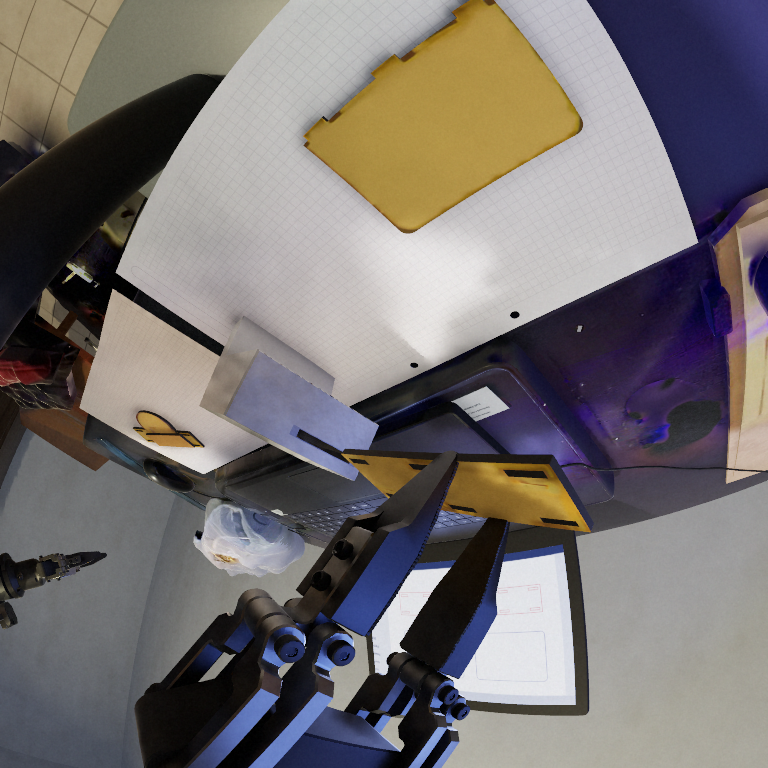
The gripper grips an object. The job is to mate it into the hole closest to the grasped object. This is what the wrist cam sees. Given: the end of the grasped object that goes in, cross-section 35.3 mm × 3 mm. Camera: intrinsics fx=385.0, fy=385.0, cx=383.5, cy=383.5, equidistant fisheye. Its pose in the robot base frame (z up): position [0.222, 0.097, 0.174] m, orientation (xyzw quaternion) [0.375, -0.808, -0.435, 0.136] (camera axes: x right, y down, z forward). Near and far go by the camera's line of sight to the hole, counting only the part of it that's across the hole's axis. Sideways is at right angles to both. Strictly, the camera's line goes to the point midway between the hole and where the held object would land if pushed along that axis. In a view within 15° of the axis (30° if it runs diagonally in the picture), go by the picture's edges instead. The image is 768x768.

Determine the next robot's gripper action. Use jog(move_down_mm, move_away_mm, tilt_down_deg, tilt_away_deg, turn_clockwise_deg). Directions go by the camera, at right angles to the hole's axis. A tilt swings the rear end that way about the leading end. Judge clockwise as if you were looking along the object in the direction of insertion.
jog(-6.7, -5.4, 6, 5, -17)
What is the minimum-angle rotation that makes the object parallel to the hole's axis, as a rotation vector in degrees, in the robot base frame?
[-5, -2, -5]
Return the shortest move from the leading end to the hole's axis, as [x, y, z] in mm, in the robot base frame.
[6.2, -2.4, -5.4]
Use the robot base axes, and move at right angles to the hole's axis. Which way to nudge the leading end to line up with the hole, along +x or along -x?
+x
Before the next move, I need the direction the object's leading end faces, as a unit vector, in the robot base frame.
[-0.10, 0.94, -0.32]
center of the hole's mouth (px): (325, 447)
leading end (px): (367, 475)
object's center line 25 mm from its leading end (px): (400, 480)
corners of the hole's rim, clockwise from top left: (299, 428), (352, 456), (349, 464), (296, 436)
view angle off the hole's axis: 31.0°
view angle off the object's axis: 33.3°
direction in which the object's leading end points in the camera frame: [-0.58, 0.11, 0.81]
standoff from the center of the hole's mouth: 35 mm
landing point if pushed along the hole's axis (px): (329, 461)
